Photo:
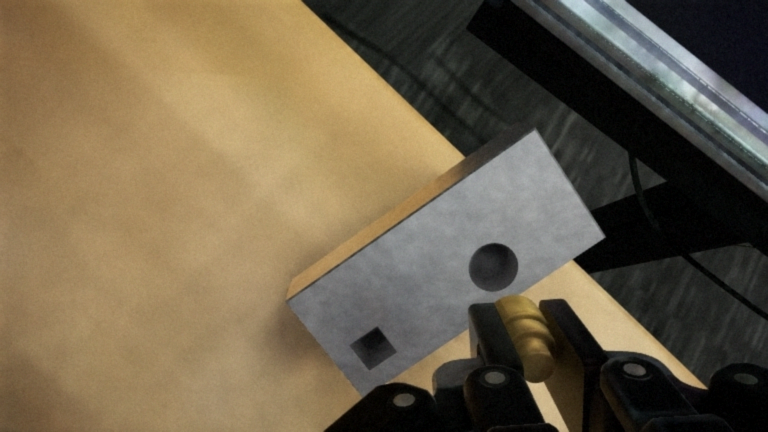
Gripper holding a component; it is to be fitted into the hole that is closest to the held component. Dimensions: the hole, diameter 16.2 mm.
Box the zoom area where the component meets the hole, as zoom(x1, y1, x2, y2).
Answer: zoom(360, 150, 590, 380)
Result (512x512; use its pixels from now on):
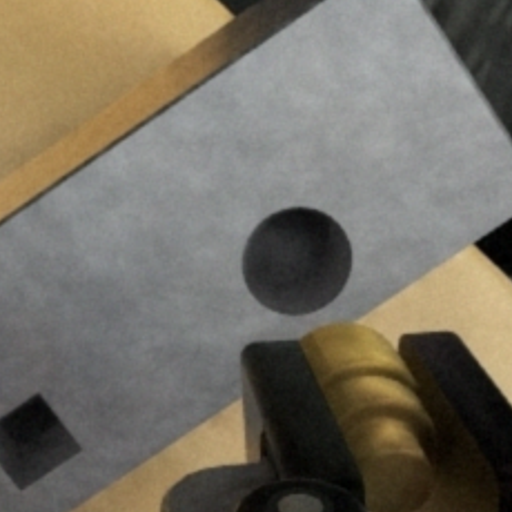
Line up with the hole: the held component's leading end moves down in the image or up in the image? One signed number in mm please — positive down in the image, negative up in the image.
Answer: -4.1
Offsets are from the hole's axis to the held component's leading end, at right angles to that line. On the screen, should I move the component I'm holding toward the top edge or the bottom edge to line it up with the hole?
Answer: top
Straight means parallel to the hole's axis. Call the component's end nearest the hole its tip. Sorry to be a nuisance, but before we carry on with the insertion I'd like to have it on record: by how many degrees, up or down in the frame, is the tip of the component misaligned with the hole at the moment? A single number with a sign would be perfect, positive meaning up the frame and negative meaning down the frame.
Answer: +4°
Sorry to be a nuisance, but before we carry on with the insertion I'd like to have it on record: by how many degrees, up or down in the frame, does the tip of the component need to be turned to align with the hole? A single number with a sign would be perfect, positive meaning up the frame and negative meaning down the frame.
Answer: -4°
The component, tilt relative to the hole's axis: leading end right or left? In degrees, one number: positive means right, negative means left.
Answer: 0
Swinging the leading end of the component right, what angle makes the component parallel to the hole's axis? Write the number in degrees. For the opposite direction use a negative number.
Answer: 0
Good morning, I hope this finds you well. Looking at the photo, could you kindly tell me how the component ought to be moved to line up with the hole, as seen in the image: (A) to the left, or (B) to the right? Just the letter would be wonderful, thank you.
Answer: B
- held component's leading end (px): [338, 379]
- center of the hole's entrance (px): [297, 261]
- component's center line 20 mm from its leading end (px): [383, 463]
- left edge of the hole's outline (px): [240, 262]
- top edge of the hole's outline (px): [299, 207]
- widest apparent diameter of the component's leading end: 127 px
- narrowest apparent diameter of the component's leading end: 114 px
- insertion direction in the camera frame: [-0.04, -0.23, 0.97]
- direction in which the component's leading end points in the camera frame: [-0.04, -0.29, 0.96]
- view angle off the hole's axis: 22°
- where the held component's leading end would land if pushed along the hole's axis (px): [283, 289]
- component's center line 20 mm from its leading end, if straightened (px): [383, 453]
